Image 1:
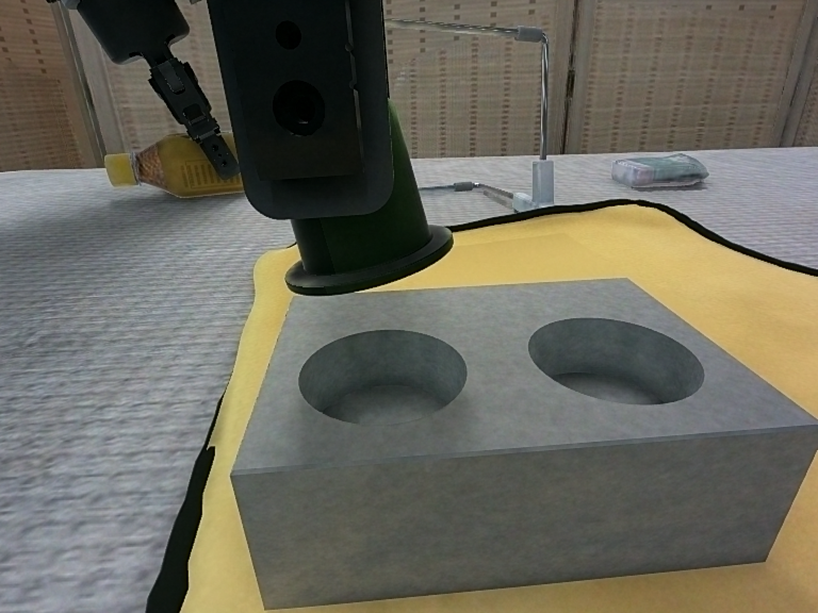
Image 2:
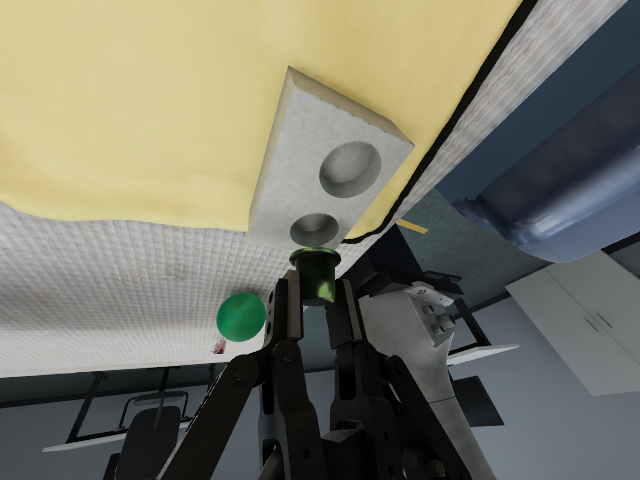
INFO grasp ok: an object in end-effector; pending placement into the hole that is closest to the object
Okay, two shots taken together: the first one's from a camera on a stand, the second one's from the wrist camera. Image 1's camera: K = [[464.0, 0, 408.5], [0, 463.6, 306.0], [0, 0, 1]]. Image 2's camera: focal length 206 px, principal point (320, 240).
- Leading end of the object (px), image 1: (370, 260)
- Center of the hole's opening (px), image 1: (383, 369)
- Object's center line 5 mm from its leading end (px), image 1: (363, 237)
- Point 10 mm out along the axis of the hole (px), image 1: (381, 329)
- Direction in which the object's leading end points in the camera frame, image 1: [0.23, 0.89, 0.38]
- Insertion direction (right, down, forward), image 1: [0.02, 0.90, 0.43]
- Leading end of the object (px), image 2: (315, 258)
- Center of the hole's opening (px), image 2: (314, 231)
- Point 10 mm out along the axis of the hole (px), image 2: (316, 241)
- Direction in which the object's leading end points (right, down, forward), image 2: [-0.02, -0.86, 0.51]
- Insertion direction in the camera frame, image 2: [-0.16, -0.76, 0.63]
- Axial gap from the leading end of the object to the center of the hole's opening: 24 mm
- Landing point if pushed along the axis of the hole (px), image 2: (310, 232)
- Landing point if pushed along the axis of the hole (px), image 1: (377, 362)
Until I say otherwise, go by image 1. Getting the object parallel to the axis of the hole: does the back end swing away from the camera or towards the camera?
Towards
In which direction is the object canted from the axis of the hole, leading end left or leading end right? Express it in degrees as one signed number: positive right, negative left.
12
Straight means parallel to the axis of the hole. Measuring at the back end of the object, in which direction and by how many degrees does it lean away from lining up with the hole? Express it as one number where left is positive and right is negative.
+12°
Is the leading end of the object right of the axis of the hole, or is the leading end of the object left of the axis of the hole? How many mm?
1 mm left
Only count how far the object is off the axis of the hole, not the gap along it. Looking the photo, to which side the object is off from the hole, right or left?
Left
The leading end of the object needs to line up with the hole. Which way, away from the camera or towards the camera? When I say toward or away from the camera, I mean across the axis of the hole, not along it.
Towards
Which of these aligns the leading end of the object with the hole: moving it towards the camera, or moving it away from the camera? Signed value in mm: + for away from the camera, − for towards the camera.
-3
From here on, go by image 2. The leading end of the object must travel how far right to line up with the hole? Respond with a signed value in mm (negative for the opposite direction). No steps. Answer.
3
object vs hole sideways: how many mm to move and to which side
3 mm, right
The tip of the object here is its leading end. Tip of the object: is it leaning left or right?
Right.
